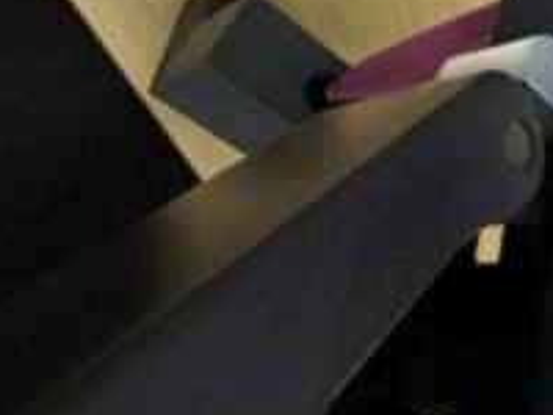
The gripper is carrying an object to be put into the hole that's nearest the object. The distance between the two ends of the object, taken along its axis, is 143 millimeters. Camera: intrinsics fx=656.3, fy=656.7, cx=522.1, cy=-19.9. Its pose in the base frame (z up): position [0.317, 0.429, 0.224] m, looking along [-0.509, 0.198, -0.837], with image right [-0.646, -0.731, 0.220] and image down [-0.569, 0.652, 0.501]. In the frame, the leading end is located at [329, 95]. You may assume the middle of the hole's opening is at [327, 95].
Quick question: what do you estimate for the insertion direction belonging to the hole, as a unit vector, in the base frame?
[0.00, 0.87, -0.49]
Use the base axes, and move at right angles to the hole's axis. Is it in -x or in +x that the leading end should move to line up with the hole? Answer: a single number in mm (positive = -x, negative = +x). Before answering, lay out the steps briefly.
Move down in the image ≈ -0.1 mm, along [-0.73, 0.33, 0.59]
Move away from the camera ≈ 8.2 mm, along [-0.68, -0.36, -0.64]
x: -0.1 × -0.73 + 8.2 × -0.68 = -5.5 mm
So: 5.5
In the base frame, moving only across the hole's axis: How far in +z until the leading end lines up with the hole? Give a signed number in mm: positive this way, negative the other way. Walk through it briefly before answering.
Move down in the image ≈ -0.1 mm, along [-0.73, 0.33, 0.59]
Move away from the camera ≈ 8.2 mm, along [-0.68, -0.36, -0.64]
z: -0.1 × 0.59 + 8.2 × -0.64 = -5.3 mm
So: -5.3
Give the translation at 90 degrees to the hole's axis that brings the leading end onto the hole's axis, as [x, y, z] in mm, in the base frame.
[-5.5, -3.0, -5.3]
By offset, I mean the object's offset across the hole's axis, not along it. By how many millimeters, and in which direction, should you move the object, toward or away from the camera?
8.2 mm away from the camera
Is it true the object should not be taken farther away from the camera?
No
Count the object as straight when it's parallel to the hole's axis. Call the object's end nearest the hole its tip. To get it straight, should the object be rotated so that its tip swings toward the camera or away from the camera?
Away from the camera
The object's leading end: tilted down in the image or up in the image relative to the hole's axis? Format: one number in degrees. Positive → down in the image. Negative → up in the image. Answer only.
0
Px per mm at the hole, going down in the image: 4.1
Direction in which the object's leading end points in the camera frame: [-0.85, 0.35, 0.40]
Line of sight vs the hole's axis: 35 deg
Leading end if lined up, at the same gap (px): [357, 83]
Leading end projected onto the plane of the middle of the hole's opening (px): [299, 106]
